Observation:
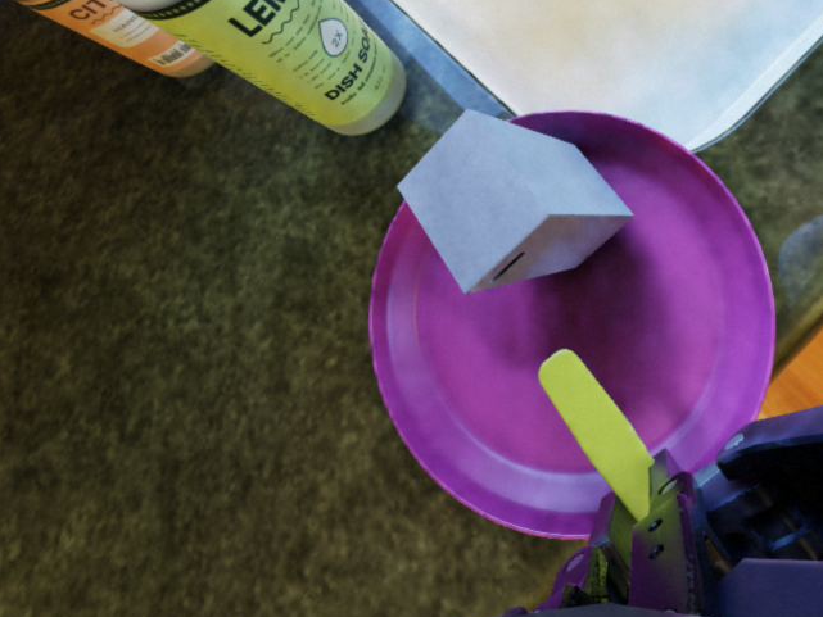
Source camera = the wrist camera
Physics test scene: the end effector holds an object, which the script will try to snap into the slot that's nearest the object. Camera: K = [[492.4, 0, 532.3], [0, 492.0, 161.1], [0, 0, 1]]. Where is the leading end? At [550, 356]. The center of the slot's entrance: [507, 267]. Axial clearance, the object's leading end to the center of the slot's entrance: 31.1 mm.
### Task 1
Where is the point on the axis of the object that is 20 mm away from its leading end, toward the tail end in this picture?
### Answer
[589, 413]
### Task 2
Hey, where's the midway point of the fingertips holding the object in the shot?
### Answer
[657, 504]
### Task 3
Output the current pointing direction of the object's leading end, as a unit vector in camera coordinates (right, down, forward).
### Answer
[-0.59, -0.74, 0.31]
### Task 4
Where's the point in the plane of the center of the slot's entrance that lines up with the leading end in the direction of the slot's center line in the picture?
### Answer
[496, 276]
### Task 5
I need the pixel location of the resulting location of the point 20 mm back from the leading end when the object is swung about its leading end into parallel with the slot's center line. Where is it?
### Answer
[588, 415]
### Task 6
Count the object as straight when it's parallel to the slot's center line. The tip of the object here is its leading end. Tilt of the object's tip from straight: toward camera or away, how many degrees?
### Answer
Toward, 4°
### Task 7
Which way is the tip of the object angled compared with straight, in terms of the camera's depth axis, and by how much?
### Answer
Toward the camera, 4°
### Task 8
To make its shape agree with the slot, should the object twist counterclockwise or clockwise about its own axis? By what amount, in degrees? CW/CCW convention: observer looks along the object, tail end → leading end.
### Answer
21° counterclockwise
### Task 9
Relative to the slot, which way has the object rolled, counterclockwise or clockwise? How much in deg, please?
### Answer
21° clockwise
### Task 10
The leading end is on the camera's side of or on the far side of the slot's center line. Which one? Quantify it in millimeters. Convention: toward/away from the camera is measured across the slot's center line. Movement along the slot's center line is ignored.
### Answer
2 mm to the far side
